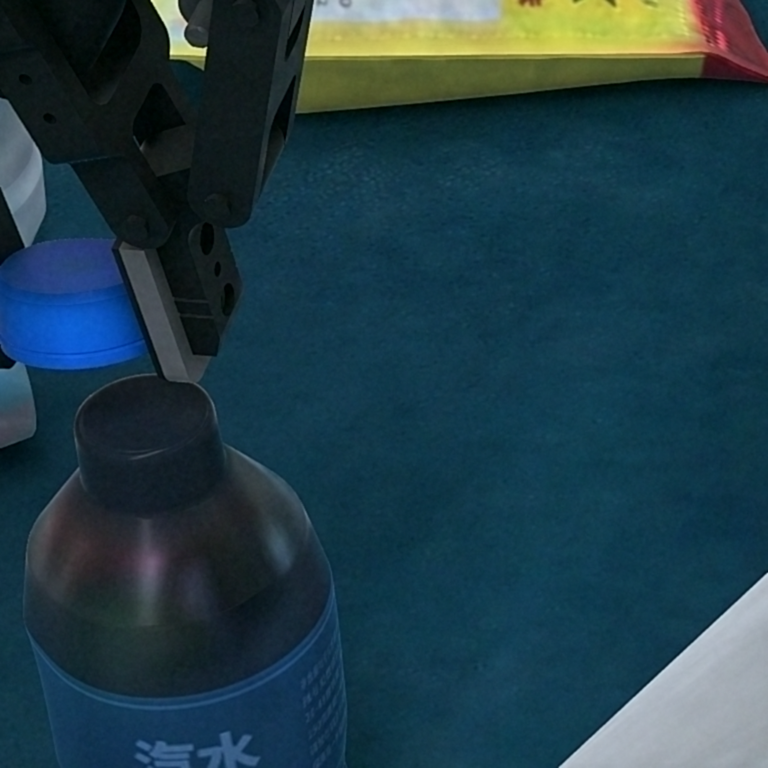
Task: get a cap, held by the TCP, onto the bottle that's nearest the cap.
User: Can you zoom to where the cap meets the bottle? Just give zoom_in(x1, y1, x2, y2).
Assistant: zoom_in(0, 230, 370, 600)
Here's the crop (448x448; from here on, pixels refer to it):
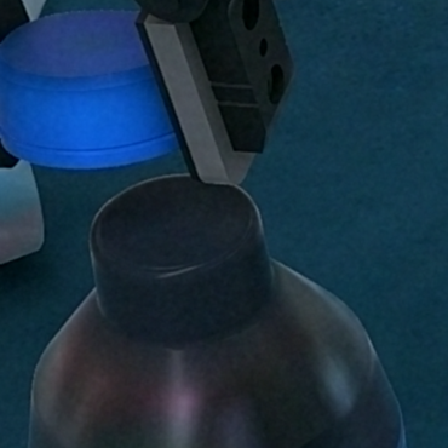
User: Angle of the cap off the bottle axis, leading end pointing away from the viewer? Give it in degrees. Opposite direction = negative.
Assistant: -13
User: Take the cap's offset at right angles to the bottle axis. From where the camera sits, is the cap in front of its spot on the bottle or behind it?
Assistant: behind
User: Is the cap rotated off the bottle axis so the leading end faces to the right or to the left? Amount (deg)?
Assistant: left, 3°
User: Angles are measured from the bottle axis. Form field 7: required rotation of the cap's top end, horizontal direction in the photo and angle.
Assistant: Left, 3°
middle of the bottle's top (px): (172, 220)
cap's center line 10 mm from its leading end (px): (100, 69)
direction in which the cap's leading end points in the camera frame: [0.08, 0.91, 0.40]
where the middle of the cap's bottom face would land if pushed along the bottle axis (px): (121, 201)
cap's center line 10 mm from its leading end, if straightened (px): (97, 76)
